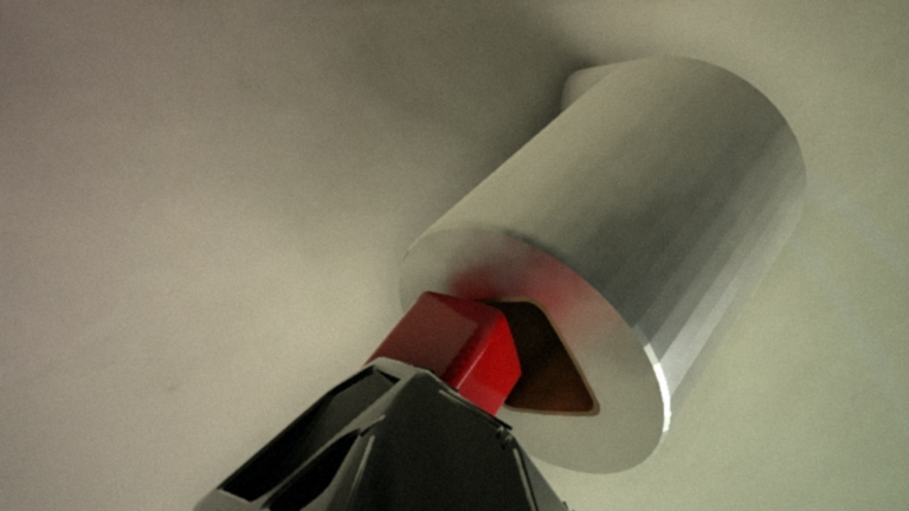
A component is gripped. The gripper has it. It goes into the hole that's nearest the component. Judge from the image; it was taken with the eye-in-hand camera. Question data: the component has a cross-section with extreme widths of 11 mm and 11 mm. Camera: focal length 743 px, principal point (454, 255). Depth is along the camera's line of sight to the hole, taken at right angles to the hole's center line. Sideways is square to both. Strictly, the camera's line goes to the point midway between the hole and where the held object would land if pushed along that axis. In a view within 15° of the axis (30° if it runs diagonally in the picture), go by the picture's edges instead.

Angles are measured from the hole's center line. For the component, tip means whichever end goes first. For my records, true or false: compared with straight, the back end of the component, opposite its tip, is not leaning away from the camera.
False
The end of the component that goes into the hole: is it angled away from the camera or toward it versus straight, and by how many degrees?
Toward the camera, 2°
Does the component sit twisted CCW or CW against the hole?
It sits twisted 22° CW.
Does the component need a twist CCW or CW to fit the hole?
It needs a 22° twist CCW.
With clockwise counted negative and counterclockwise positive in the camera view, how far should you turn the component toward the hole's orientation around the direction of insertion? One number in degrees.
+22°
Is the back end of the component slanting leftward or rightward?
It slants rightward.
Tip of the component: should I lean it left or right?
Right.
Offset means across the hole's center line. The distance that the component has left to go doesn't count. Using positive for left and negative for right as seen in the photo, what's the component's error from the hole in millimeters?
+5.5 mm
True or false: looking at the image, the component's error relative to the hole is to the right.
False
